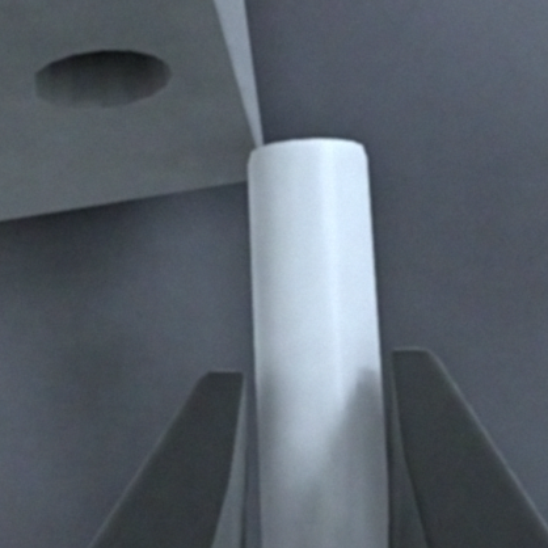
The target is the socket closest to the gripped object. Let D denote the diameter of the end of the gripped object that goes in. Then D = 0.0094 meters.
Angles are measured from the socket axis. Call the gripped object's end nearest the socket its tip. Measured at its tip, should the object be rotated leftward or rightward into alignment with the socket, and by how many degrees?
Leftward, 5°

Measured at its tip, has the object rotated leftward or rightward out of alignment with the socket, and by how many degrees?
Rightward, 5°

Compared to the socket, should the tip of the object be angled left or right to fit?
Left.

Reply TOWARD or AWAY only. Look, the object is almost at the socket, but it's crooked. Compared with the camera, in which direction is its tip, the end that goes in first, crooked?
TOWARD

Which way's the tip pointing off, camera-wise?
Toward the camera.

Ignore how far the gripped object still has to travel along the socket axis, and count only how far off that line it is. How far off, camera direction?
13 mm too far from the camera.

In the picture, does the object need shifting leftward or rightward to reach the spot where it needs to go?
It needs shifting leftward.
